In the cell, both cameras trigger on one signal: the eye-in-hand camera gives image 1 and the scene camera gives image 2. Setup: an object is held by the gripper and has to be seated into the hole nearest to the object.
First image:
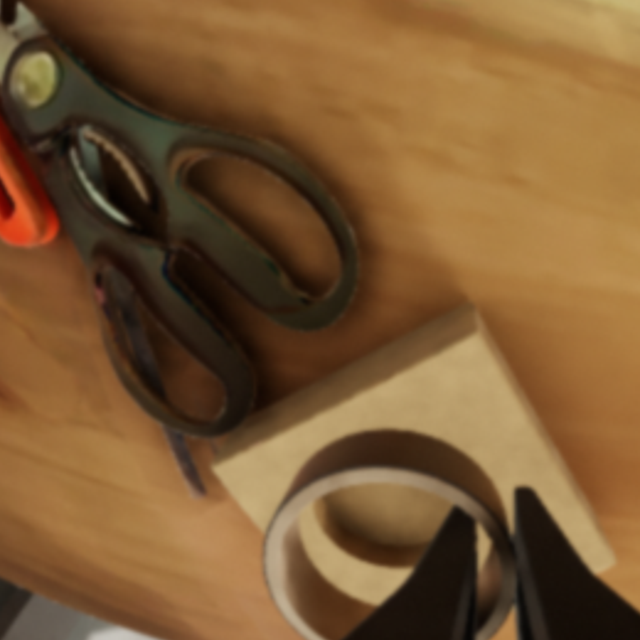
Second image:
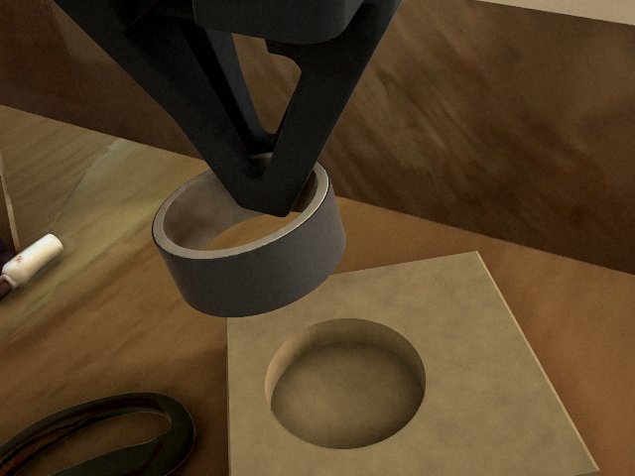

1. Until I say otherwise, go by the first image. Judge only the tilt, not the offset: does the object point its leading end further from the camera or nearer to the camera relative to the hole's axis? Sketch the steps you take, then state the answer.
Leading end at [394, 531]
10 mm back along its center line: [391, 557]
If it were straight, that would be at [393, 563]
The difference has a component of 5.8 px nearer to the camera
At about 3.95 px/mm, that's 5.8 / 3.95 = 1.5 mm
Its back end leans asin(1.5 / 10) = 9° that way, so its leading end points further from the camera
Answer: further
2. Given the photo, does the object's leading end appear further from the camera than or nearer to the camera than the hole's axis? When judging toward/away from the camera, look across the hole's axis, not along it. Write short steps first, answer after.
The first image: leading end at [394, 531], hole at [394, 506]
The second image: leading end at [261, 256], hole at [344, 376]
Let g be the gap along the axis, d the offset away from the first image's camera, and s the offset to the right in the first image
s ≈ 0.4 mm
In the first image it looks 5.1 mm out along the axis: 0.59 g + 0.81 d = 5.1
In the second image it looks 32.1 mm out along the axis: 0.62 g - 0.39 d + 0.68 s = 32.1
Solving: g = 37.9 mm, d = -21.3 mm
Answer: nearer
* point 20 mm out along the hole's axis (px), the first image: [391, 553]
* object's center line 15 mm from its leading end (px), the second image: [243, 209]
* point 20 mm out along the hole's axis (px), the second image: [339, 328]
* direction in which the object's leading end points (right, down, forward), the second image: [0.24, 0.78, 0.58]
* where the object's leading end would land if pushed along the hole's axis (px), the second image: [280, 353]
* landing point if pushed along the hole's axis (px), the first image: [401, 440]
